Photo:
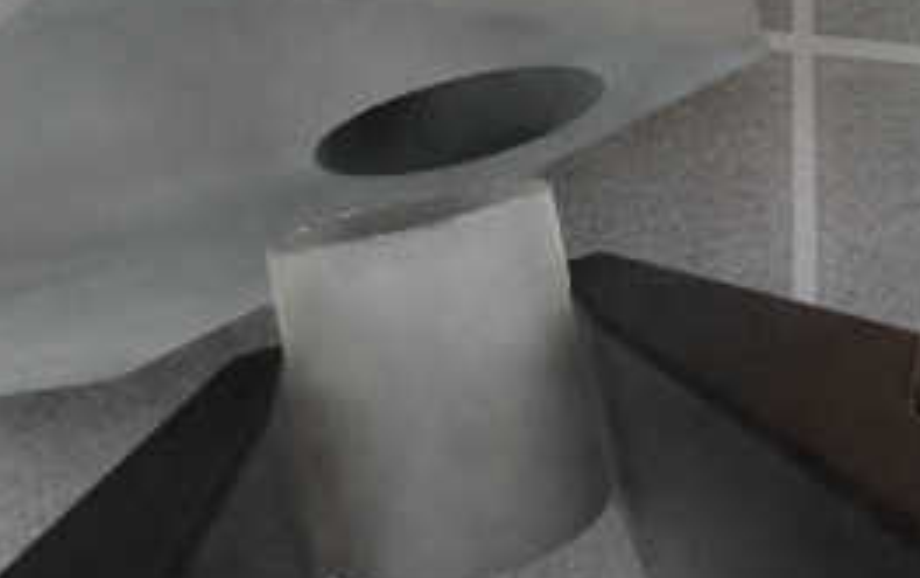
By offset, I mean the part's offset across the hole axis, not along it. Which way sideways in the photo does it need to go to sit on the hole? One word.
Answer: right
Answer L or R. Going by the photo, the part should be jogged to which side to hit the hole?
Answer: R
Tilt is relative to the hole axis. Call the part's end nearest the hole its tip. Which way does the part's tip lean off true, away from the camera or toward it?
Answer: Toward
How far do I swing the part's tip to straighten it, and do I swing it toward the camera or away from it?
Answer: 19°, away from the camera
